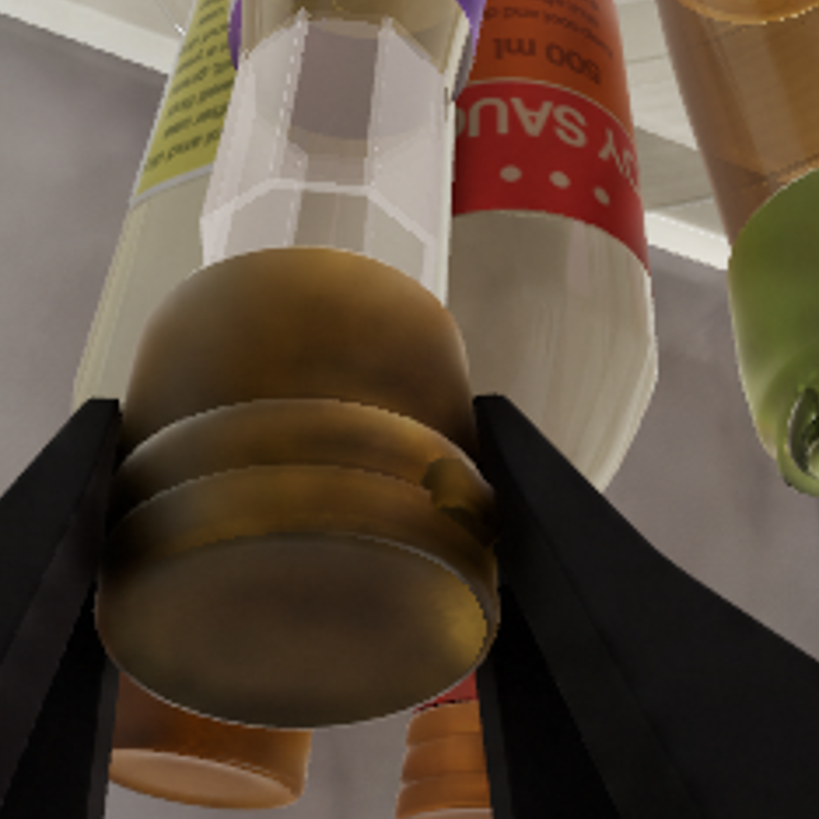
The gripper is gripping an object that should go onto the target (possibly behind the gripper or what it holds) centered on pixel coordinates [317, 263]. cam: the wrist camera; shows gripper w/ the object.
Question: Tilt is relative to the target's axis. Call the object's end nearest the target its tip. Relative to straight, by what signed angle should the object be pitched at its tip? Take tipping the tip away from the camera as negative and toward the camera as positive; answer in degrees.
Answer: +11°

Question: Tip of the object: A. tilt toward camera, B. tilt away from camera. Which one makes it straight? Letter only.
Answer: A

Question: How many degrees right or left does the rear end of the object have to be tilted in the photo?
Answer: 6° left.

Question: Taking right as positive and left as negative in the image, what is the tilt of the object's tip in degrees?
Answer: -6°

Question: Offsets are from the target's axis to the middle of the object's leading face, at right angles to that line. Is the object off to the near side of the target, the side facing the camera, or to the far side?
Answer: near

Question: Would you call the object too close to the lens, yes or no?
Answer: Yes
